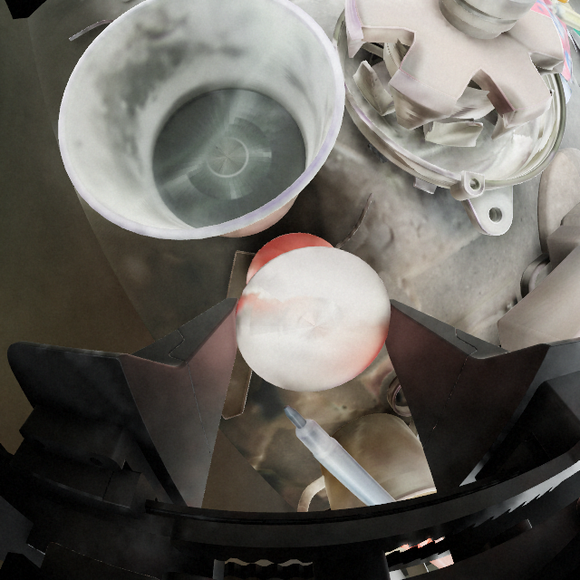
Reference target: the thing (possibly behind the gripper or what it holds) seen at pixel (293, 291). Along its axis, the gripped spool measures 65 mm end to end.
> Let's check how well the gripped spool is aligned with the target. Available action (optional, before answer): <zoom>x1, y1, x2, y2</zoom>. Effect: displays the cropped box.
<zoom>190, 170, 440, 420</zoom>
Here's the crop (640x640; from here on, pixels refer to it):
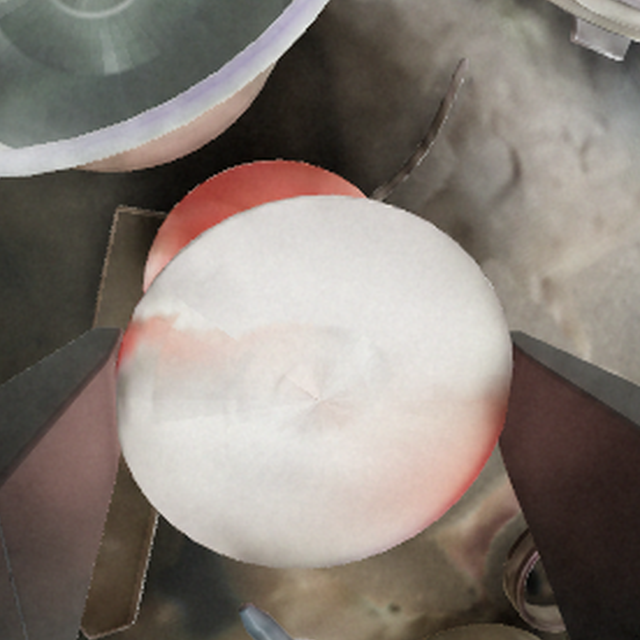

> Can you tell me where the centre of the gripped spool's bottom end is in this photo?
(272, 287)

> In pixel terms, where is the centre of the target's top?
(263, 310)

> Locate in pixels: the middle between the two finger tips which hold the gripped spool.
(298, 363)

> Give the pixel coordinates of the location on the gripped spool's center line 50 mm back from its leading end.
(300, 364)

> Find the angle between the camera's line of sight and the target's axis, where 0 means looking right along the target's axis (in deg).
11°

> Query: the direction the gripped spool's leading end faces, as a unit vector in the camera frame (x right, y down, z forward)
[-0.06, -0.26, 0.96]

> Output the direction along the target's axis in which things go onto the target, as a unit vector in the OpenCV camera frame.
[-0.08, -0.17, 0.98]

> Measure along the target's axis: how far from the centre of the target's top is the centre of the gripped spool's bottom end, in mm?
Hard to tell from nearly end-on: probably 3 to 22 mm. A side view would settle it.

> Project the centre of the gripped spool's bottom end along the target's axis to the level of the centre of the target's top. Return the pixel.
(269, 281)

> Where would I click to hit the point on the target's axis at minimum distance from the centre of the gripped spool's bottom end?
(267, 317)

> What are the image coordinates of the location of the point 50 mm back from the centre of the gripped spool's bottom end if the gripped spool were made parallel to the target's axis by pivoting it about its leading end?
(305, 334)

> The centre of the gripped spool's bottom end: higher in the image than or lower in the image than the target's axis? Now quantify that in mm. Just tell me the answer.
Higher, 6.7 mm

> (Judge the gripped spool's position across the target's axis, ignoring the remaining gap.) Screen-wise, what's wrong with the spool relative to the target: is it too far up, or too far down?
It's too far up on the screen.

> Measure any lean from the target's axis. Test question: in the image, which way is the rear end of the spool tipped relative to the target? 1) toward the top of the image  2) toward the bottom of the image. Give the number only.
2

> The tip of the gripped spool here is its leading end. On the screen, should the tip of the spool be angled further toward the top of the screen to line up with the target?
No
